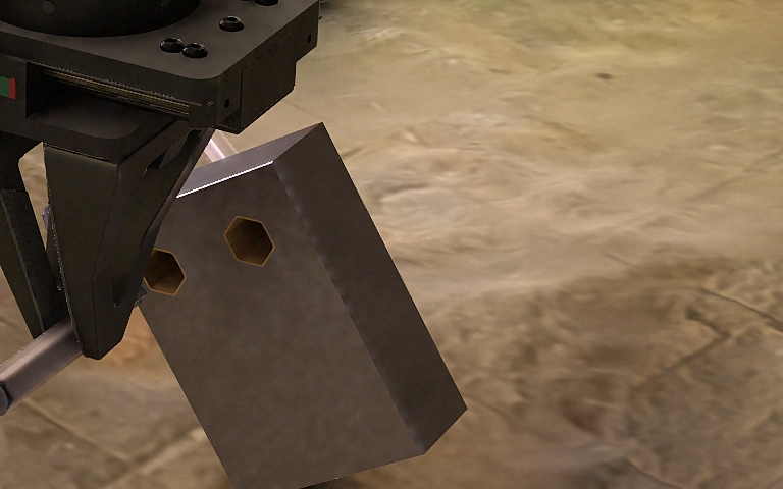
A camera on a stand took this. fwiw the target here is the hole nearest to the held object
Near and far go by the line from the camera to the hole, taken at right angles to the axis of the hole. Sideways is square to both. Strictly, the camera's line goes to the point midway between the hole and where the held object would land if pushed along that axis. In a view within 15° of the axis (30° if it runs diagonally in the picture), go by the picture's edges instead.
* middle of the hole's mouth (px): [161, 271]
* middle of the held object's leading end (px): [134, 289]
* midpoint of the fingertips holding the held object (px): [78, 340]
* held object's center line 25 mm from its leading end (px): [89, 324]
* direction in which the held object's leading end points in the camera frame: [0.40, -0.35, 0.84]

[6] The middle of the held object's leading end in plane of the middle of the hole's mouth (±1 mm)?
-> no
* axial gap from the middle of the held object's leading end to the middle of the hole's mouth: 21.6 mm
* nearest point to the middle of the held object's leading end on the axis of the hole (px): [120, 304]
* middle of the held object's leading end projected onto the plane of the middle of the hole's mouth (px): [175, 256]
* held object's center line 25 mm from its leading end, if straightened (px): [84, 329]

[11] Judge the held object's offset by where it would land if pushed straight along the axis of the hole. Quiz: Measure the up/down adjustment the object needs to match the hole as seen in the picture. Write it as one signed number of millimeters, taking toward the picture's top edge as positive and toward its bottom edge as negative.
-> -0.8 mm

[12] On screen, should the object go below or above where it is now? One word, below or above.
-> below

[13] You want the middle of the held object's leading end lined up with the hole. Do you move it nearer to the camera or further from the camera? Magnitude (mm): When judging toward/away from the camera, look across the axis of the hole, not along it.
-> 7.7 mm further

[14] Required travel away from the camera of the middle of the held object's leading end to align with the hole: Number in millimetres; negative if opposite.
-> 7.7

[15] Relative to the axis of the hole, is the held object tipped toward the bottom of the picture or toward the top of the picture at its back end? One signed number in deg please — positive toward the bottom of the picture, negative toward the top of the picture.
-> -0.9

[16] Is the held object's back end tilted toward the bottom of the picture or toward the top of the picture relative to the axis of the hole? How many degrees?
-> 0.9° up

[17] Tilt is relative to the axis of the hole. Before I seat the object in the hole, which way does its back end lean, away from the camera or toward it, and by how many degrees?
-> Toward the camera, by 5.6 degrees.

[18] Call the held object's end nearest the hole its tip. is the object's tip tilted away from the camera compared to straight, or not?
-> yes
